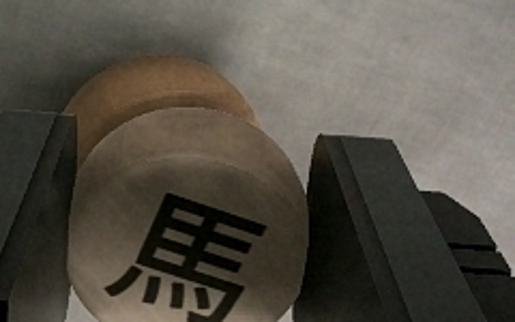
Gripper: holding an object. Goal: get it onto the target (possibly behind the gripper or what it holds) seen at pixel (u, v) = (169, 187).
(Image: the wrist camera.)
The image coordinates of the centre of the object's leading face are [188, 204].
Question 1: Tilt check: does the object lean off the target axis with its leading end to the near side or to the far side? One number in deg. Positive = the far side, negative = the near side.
7.0
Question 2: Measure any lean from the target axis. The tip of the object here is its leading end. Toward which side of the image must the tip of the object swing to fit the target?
Left
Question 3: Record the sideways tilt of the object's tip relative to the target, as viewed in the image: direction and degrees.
Right, 13.4°
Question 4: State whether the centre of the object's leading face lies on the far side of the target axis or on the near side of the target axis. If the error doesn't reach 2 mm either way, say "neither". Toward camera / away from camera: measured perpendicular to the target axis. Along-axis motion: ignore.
near side
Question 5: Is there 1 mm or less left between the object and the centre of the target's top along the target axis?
no
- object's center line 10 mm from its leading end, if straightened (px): [212, 261]
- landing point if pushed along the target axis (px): [172, 167]
